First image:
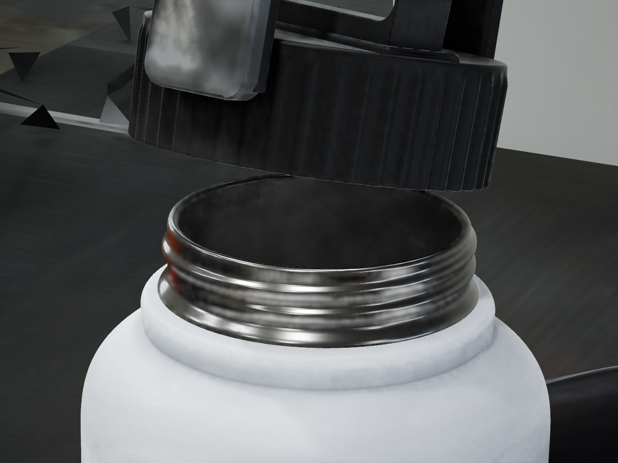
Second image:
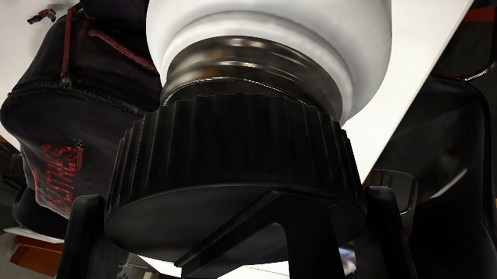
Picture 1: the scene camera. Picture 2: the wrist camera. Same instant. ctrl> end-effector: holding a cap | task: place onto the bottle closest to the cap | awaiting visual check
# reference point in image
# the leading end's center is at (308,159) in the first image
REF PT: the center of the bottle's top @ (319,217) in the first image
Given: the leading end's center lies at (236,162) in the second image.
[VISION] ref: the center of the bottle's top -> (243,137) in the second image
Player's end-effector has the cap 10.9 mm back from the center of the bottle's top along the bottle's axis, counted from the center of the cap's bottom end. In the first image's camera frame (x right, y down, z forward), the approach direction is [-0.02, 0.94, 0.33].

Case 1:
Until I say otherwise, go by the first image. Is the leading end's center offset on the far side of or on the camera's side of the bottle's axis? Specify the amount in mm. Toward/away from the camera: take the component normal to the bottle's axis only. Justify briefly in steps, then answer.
The first image: leading end at (308,159), bottle at (319,217)
The second image: leading end at (236,162), bottle at (243,137)
Let g be the gap along the axis, d the offset away from the first image's camera, and s the offset to the right in the first image
s ≈ -2.3 mm
In the first image it looks 10.8 mm out along the axis: 0.95 g + 0.33 d = 10.8
In the second image it looks -0.4 mm across the axis (right is positive): 0.74 d + 0.67 s = -0.4
Solving: g = 10.8 mm, d = 1.5 mm
=> far side, 1.5 mm
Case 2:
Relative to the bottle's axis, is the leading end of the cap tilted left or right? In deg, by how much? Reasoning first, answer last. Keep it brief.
Leading end at (308,159)
20 mm back along its center line: (324,54)
If it were straight, that would be at (311,56)
The difference has a component of 13.3 px right
At about 5.39 px/mm, that's 13.3 / 5.39 = 2.5 mm
Its rear end leans asin(2.5 / 20) = 7° that way, so its leading end points left
=> left, 7 degrees
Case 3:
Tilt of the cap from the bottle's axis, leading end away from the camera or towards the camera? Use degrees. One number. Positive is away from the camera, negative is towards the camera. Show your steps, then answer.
If it were straight, the cap would be seen about 72° from end-on
It's seen about 84° from end-on
Its rear end leans 84 - 72 = 12° away from the camera, so its leading end points towards the camera
=> -12
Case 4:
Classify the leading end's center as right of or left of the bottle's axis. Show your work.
Leading end at (308,159), bottle at (319,217)
Gap along the axis ≈ 10.9 mm
Pushed straight on, it lands at (307,214)
Its miss has a component of 12.1 px left
Scale that way ≈ 5.29 px/mm
Offset = 12.1 / 5.29 = 2.3 mm
=> left
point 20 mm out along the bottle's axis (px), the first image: (322,115)
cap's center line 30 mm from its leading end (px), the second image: (238,263)
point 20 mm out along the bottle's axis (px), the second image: (230,193)
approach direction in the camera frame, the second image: [0.20, -0.84, 0.51]
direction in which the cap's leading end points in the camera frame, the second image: [-0.04, -0.85, 0.53]
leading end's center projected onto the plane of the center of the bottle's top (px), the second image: (243,133)
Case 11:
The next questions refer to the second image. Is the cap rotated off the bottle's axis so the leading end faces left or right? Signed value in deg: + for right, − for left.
-14
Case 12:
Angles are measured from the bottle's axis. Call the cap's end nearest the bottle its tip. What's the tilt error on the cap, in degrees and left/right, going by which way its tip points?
14° left
